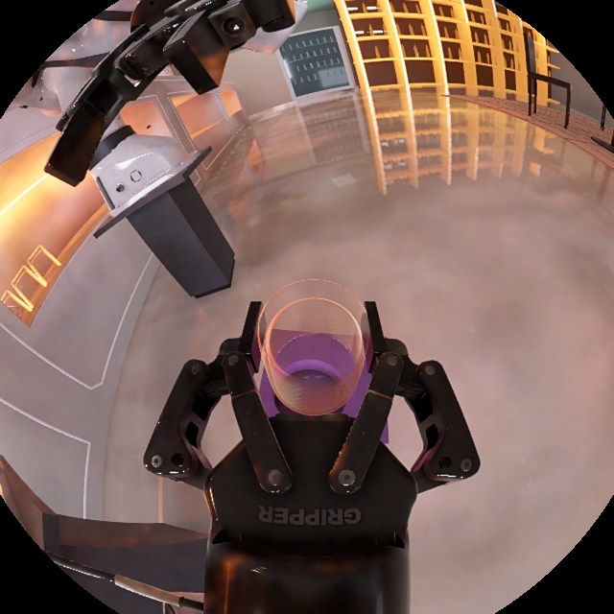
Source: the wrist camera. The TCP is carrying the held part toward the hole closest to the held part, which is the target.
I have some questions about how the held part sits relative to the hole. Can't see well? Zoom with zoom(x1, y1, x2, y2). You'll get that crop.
zoom(190, 200, 470, 480)
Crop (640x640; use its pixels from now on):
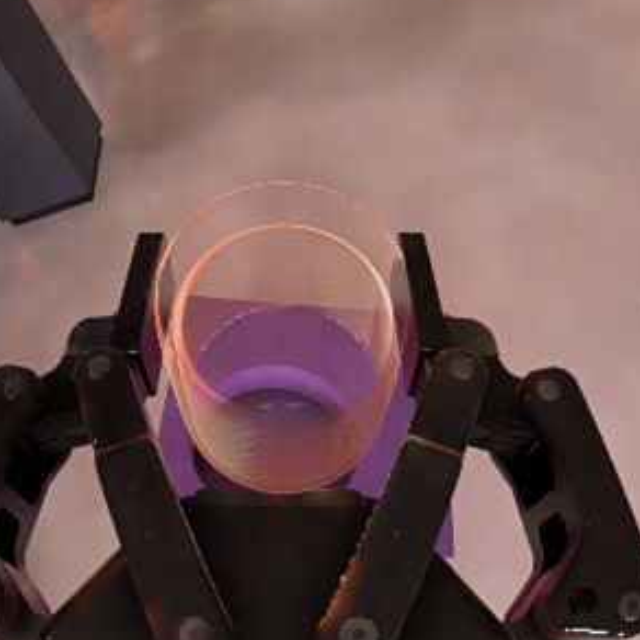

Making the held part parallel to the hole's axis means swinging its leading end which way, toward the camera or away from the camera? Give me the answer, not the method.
Toward

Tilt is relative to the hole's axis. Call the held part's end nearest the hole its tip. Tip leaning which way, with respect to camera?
Away from the camera.

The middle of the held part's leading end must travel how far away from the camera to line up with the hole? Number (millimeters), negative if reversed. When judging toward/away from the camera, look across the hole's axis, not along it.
3.5

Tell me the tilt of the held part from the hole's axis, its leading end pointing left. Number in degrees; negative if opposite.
-2.0

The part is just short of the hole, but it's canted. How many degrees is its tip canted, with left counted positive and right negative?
-2.0°
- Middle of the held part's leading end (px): [283, 392]
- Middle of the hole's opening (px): [275, 438]
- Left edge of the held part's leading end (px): [184, 381]
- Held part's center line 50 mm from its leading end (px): [283, 348]
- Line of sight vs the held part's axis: 15.6 deg

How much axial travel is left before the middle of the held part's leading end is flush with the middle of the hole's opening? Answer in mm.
Hard to tell at this size: roughly 38 to 66 mm. A closer look would help.
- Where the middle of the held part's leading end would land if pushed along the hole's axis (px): [277, 445]
